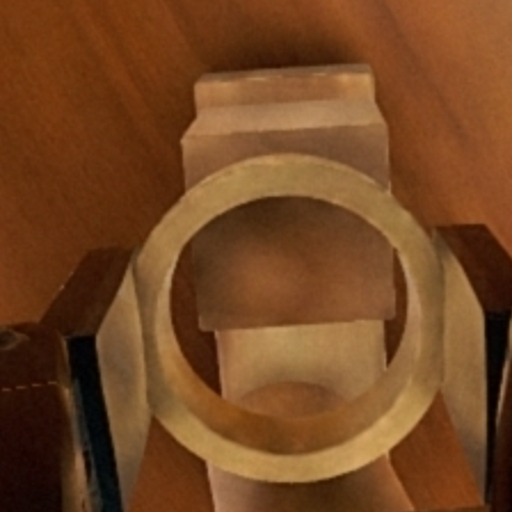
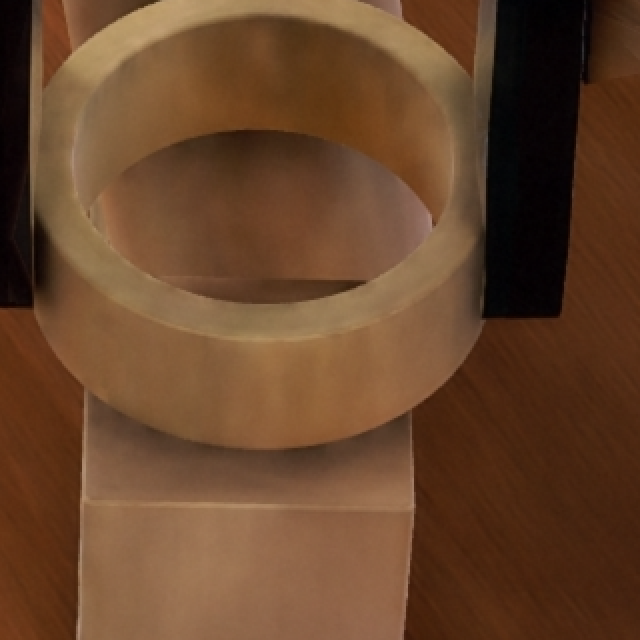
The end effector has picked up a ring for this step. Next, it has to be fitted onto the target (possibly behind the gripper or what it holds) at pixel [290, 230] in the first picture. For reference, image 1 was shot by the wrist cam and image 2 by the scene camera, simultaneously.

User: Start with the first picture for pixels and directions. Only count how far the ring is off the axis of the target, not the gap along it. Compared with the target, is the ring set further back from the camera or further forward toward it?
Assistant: Further back

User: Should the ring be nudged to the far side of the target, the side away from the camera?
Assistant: No

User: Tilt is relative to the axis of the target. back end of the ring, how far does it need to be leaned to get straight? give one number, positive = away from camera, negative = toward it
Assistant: +7°

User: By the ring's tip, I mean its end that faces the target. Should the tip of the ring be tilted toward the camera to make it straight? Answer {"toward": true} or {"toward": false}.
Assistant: {"toward": true}

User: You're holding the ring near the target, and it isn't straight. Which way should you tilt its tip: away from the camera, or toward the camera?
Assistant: toward
